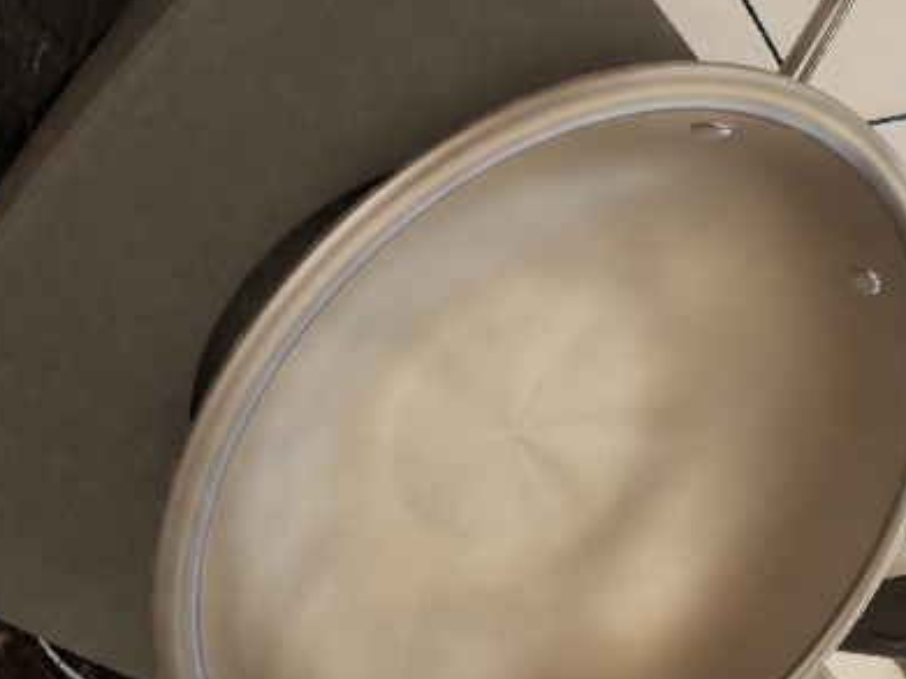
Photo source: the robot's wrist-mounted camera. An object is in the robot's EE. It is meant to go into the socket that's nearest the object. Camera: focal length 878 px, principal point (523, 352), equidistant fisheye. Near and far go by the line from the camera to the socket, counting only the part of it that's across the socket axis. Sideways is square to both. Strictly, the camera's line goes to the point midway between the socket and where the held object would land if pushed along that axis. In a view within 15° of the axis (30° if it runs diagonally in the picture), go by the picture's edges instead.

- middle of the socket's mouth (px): (479, 423)
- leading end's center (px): (511, 429)
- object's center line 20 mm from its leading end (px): (594, 508)
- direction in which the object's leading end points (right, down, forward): [-0.48, -0.38, 0.80]
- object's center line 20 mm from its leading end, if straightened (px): (569, 532)
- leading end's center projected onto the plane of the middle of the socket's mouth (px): (496, 402)
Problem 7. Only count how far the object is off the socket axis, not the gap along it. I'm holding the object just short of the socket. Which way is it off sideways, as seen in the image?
Right.
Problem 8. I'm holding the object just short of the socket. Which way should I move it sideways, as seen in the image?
Left.
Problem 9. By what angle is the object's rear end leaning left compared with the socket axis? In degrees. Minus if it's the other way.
-11
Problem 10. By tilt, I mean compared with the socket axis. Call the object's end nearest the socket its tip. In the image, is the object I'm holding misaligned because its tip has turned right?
No
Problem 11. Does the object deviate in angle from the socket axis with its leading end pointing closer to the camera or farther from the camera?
farther
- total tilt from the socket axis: 11°
